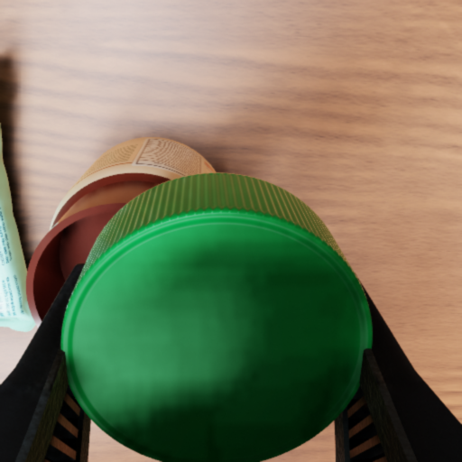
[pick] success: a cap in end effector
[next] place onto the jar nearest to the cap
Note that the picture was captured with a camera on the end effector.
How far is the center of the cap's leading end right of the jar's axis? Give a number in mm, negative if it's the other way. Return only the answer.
23.5
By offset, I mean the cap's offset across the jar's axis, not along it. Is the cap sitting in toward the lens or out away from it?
in
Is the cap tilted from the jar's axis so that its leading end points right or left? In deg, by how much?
Left, 0.3°
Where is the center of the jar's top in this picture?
(129, 297)
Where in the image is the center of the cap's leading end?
(216, 297)
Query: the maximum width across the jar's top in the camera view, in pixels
203 px
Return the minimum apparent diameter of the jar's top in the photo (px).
172 px
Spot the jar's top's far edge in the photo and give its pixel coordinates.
(123, 378)
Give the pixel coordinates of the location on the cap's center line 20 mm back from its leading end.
(219, 344)
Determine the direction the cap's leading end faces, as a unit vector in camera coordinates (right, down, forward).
[-0.06, -0.38, 0.92]
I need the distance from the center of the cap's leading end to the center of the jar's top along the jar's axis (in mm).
13.1 mm
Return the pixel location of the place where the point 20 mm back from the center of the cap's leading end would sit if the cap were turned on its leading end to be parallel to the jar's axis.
(218, 344)
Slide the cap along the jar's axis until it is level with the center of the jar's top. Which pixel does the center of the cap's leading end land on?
(214, 273)
